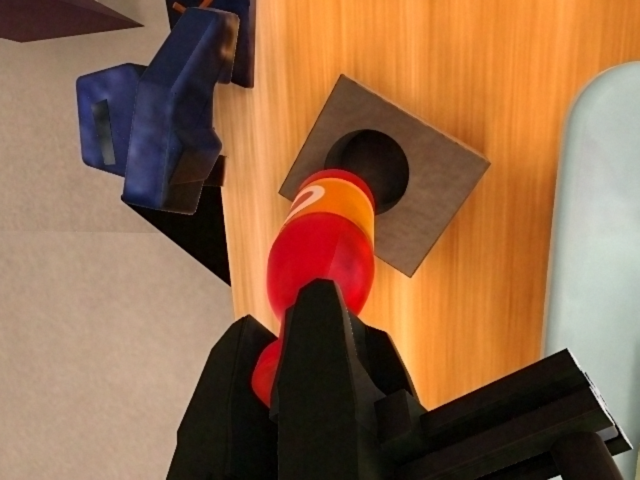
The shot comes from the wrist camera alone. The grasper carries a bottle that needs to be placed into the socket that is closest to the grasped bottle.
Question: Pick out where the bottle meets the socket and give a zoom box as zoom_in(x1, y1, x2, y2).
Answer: zoom_in(250, 100, 480, 330)
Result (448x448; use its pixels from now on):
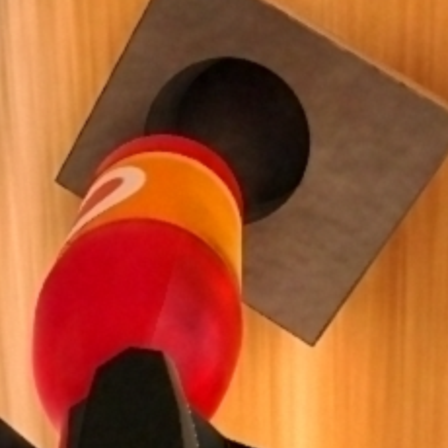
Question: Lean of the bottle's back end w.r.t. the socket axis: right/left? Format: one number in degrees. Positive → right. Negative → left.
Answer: 9.9
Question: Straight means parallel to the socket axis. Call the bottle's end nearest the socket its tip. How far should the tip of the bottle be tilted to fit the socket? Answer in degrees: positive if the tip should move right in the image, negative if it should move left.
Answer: +9.9°
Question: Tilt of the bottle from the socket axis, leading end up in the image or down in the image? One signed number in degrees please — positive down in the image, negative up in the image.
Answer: -10.5
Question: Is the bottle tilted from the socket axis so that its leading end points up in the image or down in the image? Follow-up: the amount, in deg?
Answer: 10.5° up
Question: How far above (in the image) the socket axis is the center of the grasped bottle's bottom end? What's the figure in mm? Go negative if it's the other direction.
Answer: -12.7
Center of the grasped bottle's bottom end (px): [164, 207]
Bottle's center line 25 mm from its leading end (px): [154, 255]
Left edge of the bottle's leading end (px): [88, 208]
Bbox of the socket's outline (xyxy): [143, 57, 310, 226]
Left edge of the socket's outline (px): [143, 141]
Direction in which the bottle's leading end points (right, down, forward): [0.11, -0.42, 0.90]
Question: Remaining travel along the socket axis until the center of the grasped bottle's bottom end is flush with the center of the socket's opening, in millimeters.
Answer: Can't tell exactly when looking along the axis: probably 0 to 20 mm. A look from the side would settle it.
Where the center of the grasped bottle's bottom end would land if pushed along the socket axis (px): [177, 199]
